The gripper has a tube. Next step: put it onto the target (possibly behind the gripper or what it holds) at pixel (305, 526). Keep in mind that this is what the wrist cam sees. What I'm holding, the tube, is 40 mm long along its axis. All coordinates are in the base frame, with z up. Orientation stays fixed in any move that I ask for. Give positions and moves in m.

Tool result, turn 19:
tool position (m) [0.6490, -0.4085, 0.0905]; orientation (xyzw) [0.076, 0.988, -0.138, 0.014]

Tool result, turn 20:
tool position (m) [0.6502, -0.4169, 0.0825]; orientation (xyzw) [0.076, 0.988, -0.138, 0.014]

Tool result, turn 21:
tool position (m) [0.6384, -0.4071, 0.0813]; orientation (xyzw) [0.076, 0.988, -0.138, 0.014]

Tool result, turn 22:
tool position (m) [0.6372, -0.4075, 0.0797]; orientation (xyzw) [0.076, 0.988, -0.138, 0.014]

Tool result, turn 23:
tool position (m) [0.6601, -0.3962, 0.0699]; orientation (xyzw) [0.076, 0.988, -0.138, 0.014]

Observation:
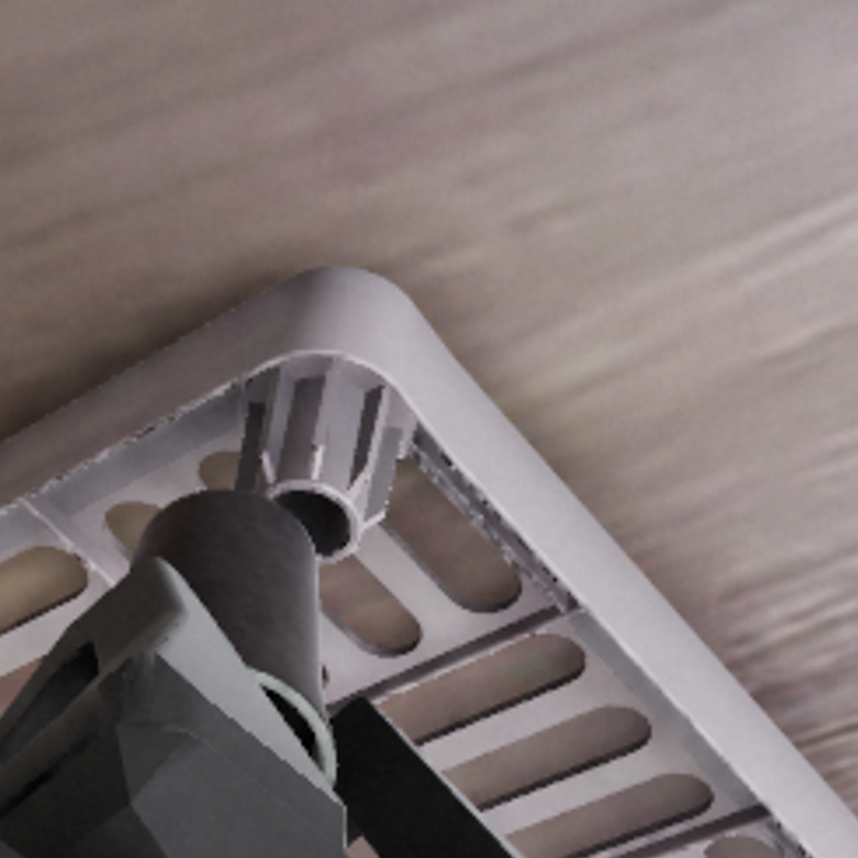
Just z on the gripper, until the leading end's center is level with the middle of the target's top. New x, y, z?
[0.6601, -0.3962, 0.0650]

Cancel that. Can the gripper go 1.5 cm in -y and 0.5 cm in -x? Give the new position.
[0.6551, -0.4112, 0.0699]
